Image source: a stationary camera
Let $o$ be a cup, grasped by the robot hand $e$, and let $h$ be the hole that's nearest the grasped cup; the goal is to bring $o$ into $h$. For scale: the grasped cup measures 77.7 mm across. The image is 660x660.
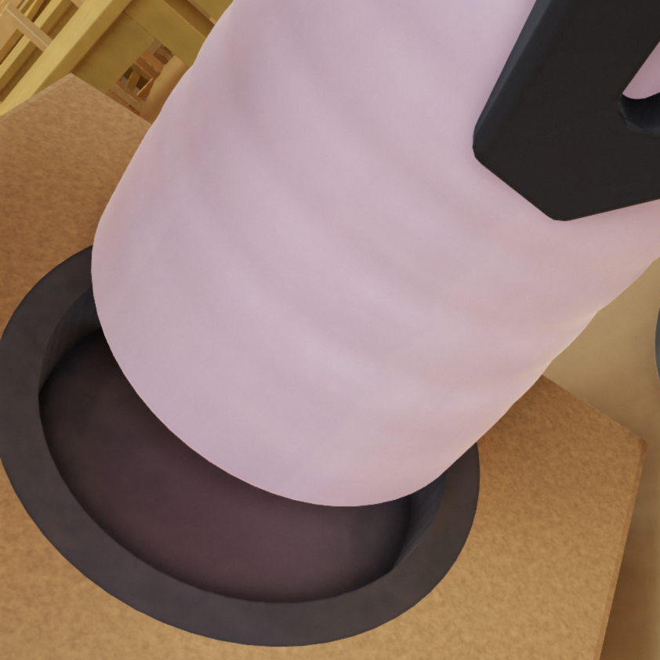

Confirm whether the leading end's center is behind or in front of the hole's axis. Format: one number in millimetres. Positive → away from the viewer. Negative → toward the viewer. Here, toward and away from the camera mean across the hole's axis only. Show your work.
Leading end at (303, 316), hole at (261, 406)
Gap along the axis ≈ 14.6 mm
Pushed straight in, it lands at (278, 362)
Its miss has a component of 46.7 px away from the viewer
Scale that way ≈ 3.94 px/mm
Offset = 46.7 / 3.94 = 11.9 mm
Final answer: 11.9

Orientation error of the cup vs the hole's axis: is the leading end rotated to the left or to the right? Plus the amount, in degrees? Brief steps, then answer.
Leading end at (303, 316)
50 mm back along its center line: (455, 126)
If it were straight, that would be at (416, 98)
The difference has a component of 47.4 px to the right
At about 6.91 px/mm, that's 47.4 / 6.91 = 6.9 mm
Its rear end leans asin(6.9 / 50) = 8° that way, so its leading end points to the left
Final answer: Left, 8 deg
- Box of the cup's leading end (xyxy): [88, 153, 474, 508]
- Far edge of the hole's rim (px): (326, 283)
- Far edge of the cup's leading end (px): (363, 203)
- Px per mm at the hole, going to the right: 5.3
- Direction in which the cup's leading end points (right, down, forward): [-0.52, 0.49, 0.70]
